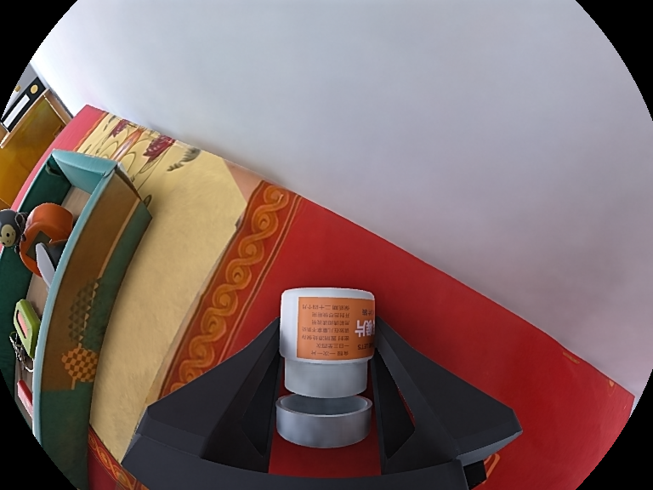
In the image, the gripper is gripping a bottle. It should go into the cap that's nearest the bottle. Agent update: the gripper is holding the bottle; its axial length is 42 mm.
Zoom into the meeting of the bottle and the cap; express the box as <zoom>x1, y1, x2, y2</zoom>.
<zoom>190, 250, 410, 470</zoom>
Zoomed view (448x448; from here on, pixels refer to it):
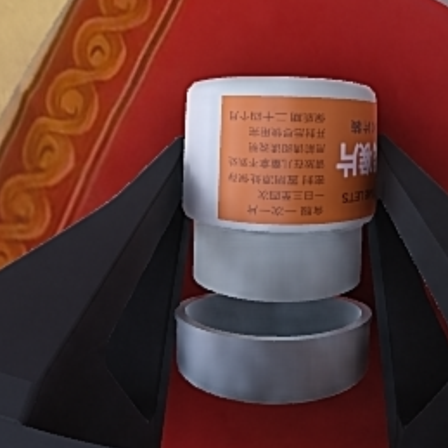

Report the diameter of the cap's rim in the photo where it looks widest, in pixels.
176

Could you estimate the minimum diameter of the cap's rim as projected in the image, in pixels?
45

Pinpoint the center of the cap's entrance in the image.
[273, 310]

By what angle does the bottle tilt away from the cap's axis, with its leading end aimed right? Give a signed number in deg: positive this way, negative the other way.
-0.6

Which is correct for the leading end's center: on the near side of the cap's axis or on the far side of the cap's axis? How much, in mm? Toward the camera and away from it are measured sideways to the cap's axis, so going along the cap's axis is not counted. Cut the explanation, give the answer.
0.5 mm to the far side

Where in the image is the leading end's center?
[276, 276]

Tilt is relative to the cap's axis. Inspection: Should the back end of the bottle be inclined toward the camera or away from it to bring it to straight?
The back end should be inclined 4.4° away from the camera.

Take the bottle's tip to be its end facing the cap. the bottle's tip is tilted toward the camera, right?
no

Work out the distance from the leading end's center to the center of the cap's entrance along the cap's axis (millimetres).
8.0

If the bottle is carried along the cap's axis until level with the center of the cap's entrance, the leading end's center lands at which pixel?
[276, 310]

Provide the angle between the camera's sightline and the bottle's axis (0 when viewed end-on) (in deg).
74.0

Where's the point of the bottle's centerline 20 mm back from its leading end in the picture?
[279, 188]
